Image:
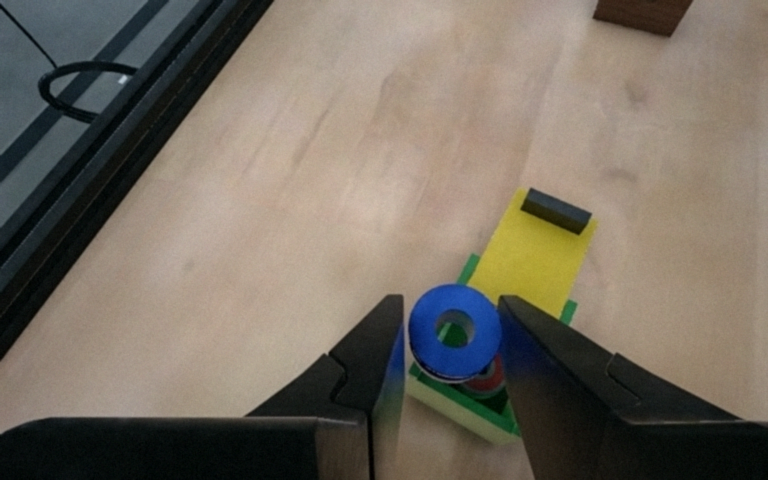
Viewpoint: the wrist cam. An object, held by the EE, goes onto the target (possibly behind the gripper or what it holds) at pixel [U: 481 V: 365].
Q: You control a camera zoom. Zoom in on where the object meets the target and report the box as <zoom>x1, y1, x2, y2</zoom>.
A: <zoom>320, 250, 550, 480</zoom>
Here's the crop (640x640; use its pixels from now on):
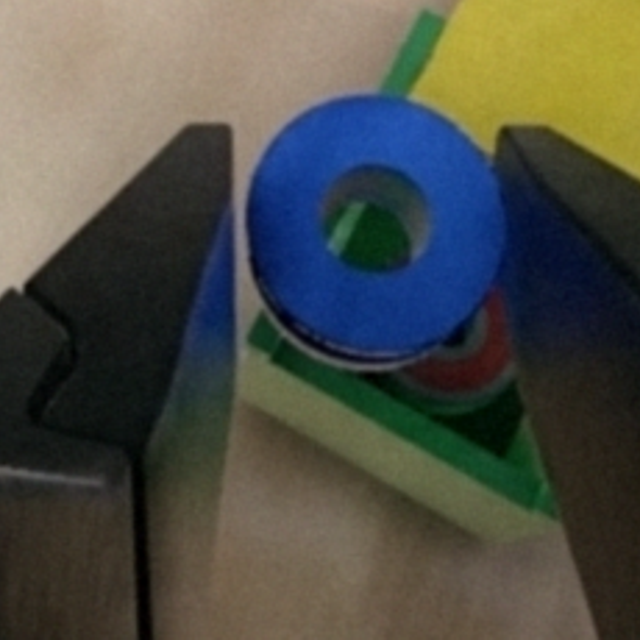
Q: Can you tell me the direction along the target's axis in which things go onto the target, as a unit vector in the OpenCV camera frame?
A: [0.03, 0.46, 0.89]
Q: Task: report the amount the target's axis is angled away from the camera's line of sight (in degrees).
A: 15°
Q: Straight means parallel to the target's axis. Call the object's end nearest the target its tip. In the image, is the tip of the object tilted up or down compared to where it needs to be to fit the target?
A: up
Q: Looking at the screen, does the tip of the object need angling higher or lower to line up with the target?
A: Lower
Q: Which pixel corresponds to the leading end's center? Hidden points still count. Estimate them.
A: [362, 250]
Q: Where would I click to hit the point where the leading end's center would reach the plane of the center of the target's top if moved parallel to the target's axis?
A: [329, 339]
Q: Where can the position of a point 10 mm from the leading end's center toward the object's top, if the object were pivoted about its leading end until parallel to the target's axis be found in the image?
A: [374, 217]
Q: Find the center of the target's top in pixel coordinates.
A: [448, 320]
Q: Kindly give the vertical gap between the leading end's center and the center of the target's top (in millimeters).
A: 39.1 mm
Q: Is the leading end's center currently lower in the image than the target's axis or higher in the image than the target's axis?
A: lower
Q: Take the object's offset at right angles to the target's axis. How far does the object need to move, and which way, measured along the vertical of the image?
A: 2.0 mm toward the top
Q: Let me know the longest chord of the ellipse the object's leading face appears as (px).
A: 238 px
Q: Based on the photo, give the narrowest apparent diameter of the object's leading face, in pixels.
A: 226 px
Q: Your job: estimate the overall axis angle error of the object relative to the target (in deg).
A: 5°
